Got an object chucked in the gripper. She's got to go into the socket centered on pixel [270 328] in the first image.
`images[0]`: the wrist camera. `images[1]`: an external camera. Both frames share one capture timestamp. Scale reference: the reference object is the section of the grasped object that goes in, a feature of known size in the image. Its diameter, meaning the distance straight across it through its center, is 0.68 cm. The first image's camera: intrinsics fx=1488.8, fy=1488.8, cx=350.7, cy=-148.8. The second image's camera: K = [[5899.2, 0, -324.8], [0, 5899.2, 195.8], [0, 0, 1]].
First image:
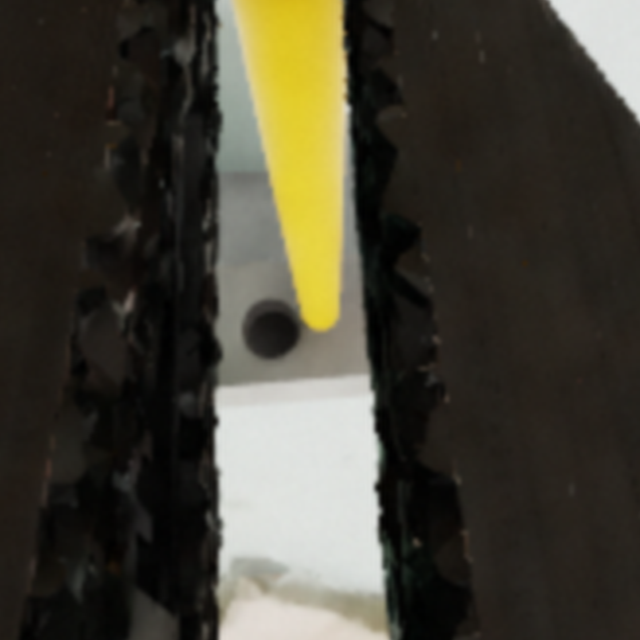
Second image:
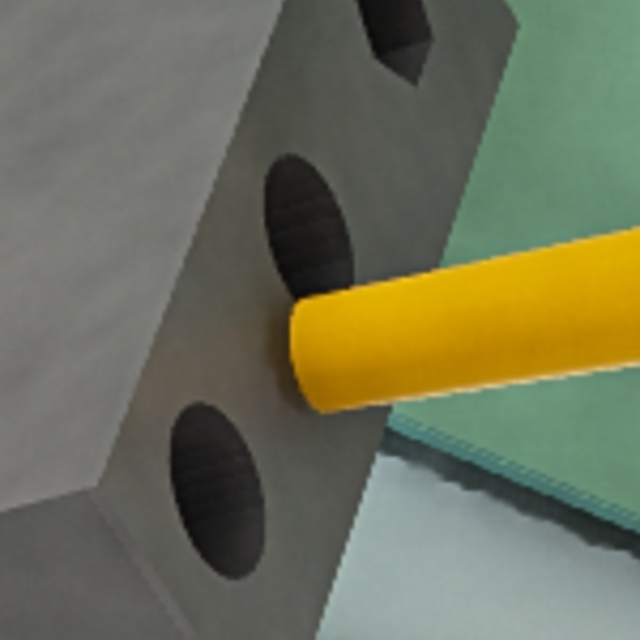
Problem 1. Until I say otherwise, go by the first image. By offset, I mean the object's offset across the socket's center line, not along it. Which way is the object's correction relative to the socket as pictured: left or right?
Left
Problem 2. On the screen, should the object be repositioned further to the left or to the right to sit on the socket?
It should be repositioned further to the left.
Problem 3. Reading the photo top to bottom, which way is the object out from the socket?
Toward the top
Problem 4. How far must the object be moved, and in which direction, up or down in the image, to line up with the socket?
2.7 mm down
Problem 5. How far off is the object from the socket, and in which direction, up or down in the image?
2.7 mm up
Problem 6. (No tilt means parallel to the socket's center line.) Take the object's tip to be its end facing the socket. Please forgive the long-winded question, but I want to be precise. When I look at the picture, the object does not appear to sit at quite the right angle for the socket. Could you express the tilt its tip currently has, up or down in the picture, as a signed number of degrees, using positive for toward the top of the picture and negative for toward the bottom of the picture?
-6°
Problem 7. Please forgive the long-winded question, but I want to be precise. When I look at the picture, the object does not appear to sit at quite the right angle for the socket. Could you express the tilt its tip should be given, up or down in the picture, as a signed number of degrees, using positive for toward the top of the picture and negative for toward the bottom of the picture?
+6°
